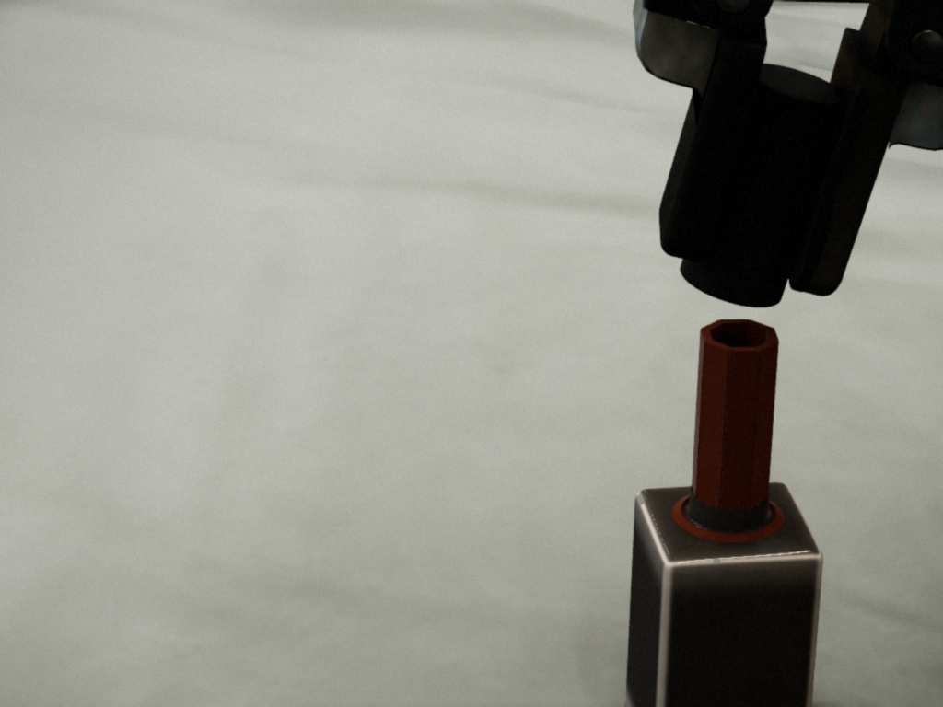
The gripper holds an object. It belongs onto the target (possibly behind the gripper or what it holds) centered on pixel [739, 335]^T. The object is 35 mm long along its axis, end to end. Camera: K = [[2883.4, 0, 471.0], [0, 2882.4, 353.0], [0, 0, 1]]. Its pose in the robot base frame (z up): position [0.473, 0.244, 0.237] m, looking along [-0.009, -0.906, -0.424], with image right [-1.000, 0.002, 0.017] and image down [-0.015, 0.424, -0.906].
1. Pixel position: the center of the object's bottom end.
(730, 285)
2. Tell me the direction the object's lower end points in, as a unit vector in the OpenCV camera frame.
[-0.26, 0.89, 0.38]
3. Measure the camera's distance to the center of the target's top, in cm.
46.1 cm
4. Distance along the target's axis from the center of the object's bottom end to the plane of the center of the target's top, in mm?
7 mm
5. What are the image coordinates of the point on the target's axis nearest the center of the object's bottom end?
(741, 296)
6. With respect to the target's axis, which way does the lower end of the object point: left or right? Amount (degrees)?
14 degrees left
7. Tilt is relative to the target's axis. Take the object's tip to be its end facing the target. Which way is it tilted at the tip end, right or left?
left
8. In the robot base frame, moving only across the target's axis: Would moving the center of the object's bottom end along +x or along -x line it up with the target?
-x
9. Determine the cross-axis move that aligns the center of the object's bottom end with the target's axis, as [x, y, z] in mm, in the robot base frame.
[-1.4, 4.6, 0.0]
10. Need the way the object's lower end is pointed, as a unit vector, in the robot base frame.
[0.24, 0.04, -0.97]
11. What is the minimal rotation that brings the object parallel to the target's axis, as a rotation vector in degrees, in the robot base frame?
[-2, 14, 0]
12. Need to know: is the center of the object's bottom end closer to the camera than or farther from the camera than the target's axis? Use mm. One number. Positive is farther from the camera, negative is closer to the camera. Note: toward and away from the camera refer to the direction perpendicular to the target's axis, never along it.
4
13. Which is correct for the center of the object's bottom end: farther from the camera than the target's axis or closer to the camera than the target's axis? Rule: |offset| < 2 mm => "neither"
Farther
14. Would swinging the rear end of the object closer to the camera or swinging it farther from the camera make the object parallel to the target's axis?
Closer
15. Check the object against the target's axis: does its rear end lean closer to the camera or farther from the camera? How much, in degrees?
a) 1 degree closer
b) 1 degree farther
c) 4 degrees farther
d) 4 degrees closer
c
